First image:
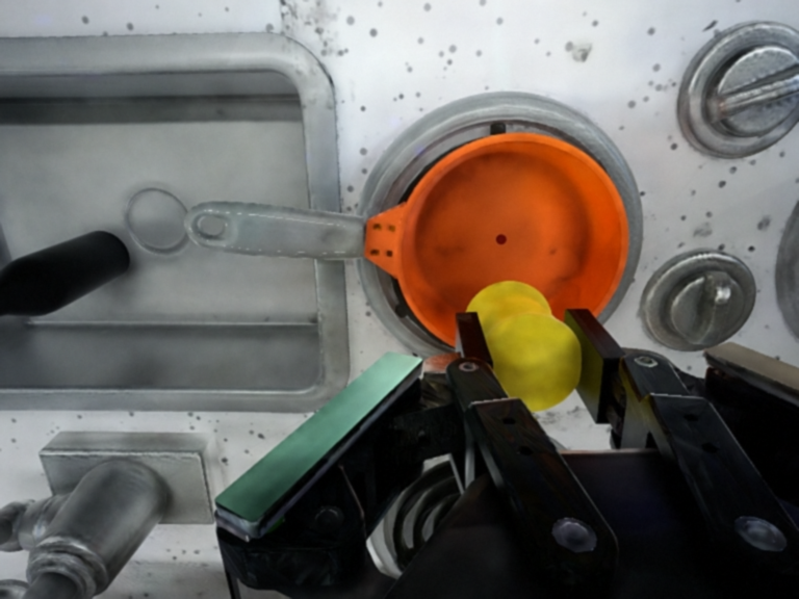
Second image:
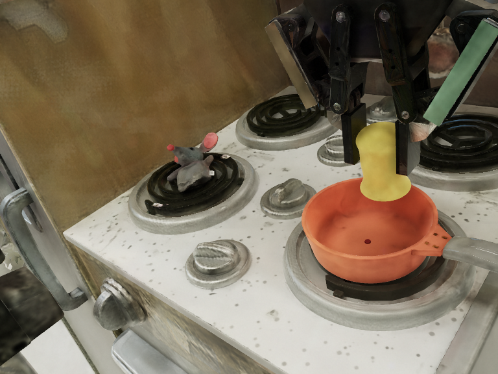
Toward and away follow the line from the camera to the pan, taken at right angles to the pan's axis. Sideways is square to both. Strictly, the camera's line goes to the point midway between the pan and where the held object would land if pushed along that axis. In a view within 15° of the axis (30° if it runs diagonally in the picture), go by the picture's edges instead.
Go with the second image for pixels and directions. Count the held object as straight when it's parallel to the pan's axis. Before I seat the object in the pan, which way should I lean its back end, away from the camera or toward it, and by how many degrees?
Away from the camera, by 5 degrees.

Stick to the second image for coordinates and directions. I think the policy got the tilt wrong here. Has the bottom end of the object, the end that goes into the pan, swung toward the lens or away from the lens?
away

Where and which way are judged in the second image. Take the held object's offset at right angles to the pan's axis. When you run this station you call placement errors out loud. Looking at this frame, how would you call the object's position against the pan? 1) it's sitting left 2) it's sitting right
2

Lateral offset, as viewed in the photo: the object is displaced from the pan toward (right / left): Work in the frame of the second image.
Right

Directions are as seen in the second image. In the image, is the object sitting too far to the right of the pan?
Yes

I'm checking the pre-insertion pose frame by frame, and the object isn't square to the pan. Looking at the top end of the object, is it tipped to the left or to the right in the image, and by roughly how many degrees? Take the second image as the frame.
To the left, about 2°

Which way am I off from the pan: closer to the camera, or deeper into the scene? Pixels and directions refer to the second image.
Deeper into the scene.
